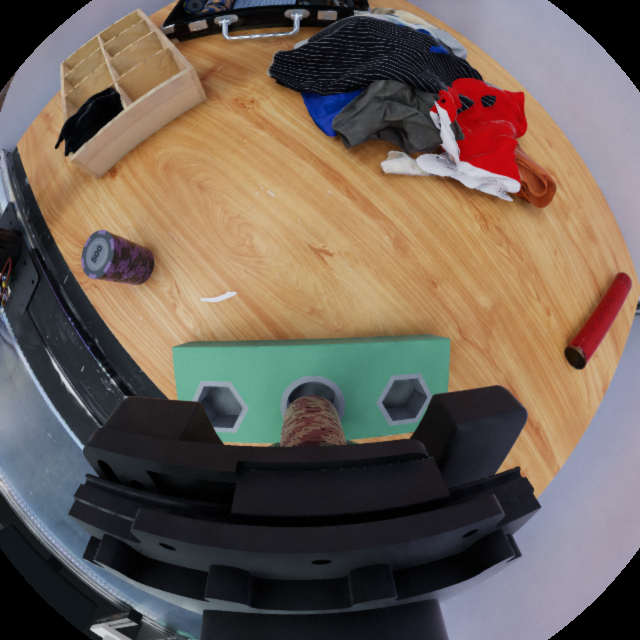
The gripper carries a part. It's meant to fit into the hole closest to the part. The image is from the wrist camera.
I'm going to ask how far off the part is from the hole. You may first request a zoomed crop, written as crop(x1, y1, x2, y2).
crop(240, 340, 370, 470)
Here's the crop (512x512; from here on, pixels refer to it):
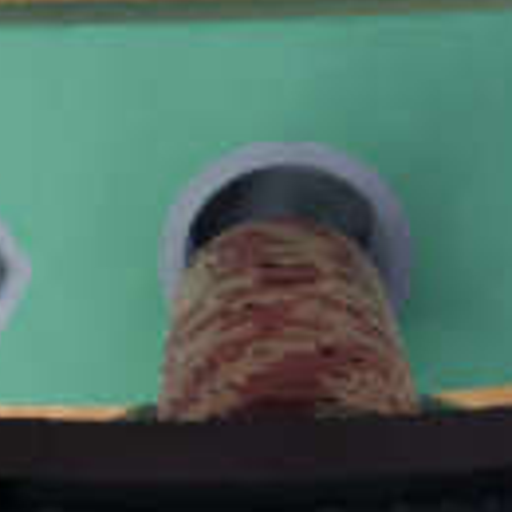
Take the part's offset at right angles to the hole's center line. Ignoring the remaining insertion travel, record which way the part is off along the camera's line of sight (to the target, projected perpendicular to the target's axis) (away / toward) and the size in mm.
Away, 5.7 mm
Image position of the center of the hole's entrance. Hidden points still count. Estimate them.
[287, 264]
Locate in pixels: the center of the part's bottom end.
[280, 316]
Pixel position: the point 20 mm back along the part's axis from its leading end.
[283, 365]
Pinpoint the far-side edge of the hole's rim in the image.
[298, 357]
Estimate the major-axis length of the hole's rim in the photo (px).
207 px
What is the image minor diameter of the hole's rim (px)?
192 px
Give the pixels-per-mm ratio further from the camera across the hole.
4.8
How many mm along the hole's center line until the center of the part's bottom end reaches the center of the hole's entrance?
11.9 mm
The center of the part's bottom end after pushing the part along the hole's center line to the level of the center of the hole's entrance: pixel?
[278, 292]
